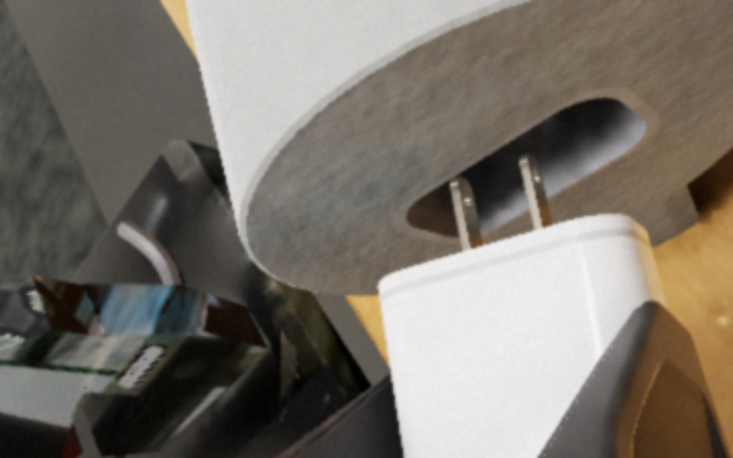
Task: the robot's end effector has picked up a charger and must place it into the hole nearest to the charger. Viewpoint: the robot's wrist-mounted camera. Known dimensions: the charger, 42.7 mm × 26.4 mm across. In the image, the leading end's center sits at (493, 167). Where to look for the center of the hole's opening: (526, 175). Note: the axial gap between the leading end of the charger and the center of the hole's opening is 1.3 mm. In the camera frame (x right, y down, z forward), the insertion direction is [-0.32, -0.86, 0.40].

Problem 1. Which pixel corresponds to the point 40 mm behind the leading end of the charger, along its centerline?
(542, 407)

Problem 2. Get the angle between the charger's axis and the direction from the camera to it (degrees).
70°

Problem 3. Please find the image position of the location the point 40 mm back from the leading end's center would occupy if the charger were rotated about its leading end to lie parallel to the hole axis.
(582, 393)

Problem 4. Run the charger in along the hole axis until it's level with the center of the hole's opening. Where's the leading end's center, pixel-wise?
(490, 160)

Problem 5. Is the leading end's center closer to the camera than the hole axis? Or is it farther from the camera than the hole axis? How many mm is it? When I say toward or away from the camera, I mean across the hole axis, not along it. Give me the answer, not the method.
Closer, 11.1 mm

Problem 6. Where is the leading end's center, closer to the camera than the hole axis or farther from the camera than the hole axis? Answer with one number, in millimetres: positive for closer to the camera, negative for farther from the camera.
+11.1

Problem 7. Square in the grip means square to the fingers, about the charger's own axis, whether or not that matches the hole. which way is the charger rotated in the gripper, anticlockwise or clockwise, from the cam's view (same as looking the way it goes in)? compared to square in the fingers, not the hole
clockwise

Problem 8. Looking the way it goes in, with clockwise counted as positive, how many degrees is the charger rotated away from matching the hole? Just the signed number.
+8

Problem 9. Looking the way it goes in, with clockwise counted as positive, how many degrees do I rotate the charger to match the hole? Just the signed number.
-8

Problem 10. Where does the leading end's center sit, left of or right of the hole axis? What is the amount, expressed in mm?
Left, 4.8 mm

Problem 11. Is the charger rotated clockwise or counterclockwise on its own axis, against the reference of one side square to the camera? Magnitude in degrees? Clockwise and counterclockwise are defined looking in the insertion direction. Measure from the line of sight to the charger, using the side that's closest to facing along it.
Counterclockwise, 19°

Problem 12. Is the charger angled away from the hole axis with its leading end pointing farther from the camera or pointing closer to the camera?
Closer
